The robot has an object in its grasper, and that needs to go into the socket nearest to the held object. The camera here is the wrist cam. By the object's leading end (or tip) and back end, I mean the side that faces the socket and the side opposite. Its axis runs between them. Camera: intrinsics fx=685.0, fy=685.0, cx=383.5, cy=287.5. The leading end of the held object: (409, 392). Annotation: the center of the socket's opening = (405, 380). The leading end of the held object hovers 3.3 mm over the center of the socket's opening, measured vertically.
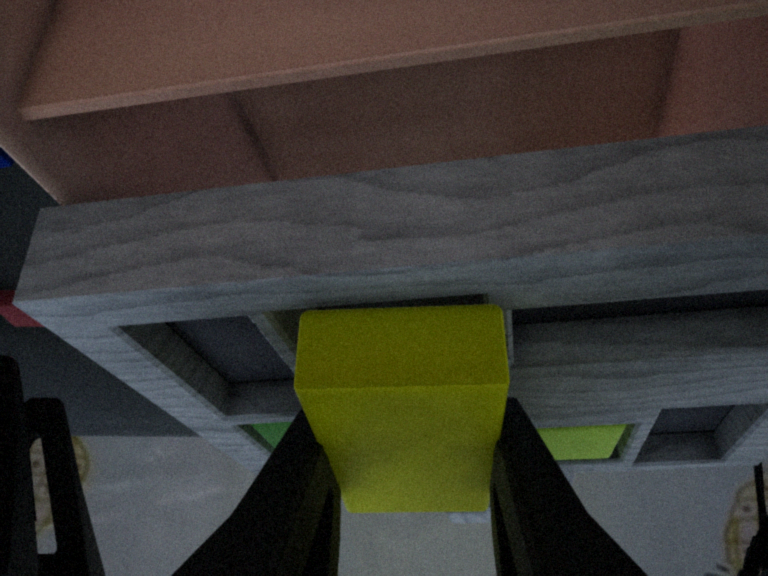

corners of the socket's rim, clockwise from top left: (264, 312), (486, 294), (500, 426), (354, 434)
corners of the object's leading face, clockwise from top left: (298, 307), (502, 300), (484, 450), (348, 452)
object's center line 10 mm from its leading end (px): (410, 446)
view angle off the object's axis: 64.9°
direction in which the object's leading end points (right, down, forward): [0.01, -0.83, 0.55]
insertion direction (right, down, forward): [0.00, -0.88, 0.48]
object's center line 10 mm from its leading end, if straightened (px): (410, 448)
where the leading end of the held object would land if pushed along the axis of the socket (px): (409, 374)
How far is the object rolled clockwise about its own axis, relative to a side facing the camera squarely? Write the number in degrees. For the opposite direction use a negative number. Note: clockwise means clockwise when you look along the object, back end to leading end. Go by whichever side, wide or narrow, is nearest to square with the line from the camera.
-2.4
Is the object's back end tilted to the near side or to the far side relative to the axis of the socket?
near side
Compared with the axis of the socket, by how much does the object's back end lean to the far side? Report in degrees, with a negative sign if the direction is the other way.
-4.9
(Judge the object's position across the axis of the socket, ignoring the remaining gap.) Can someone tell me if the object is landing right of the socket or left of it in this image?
It's landing right of it.
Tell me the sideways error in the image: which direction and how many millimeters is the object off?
Right, 0.7 mm
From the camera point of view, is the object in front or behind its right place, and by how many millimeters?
In front, 3.0 mm
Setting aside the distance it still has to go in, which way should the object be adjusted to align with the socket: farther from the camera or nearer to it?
Farther
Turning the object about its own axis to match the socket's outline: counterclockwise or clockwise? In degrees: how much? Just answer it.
counterclockwise, 5.8°
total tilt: 4.9°
